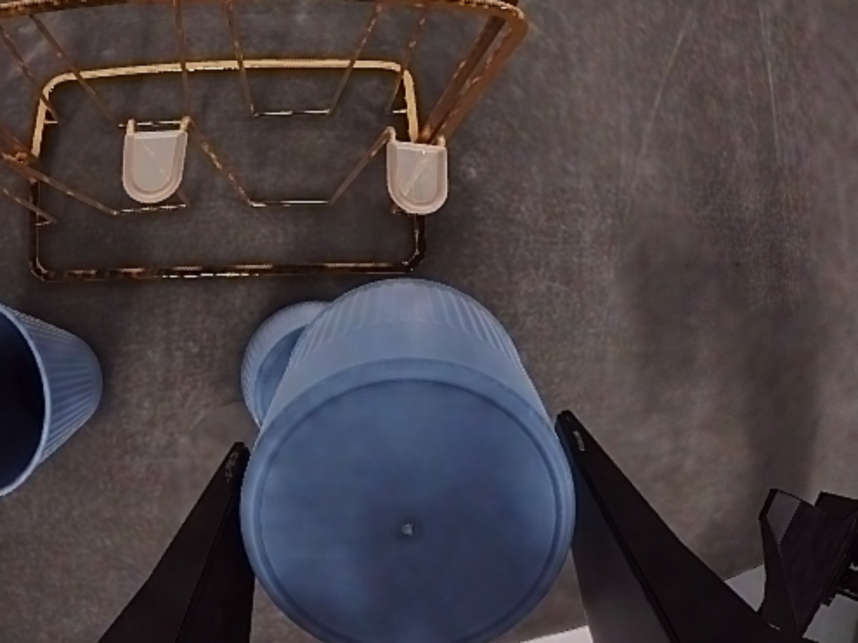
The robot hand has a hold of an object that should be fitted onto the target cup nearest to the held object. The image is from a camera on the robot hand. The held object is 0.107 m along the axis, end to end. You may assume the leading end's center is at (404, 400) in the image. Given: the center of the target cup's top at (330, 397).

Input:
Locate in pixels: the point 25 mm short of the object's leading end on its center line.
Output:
(405, 417)
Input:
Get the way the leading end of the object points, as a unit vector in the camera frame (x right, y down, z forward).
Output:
[0.03, -0.04, 1.00]
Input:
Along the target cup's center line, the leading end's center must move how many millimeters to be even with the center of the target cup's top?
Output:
Unclear when looking along the axis: probably 13 to 35 mm. A side view would settle it.
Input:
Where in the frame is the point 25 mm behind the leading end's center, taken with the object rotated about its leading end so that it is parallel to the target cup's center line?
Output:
(421, 409)
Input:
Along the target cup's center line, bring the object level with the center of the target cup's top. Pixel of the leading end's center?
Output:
(396, 396)
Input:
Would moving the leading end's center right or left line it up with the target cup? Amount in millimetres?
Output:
24.5 mm left
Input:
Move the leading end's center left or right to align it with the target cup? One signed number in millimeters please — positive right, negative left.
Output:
-24.5
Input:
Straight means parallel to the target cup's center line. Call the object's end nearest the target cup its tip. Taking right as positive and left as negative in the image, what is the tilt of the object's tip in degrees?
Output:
11°
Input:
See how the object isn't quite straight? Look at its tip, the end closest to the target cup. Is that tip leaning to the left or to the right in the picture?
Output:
Right
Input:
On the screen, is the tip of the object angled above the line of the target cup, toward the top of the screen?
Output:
Yes
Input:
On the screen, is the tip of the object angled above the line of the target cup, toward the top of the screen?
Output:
Yes
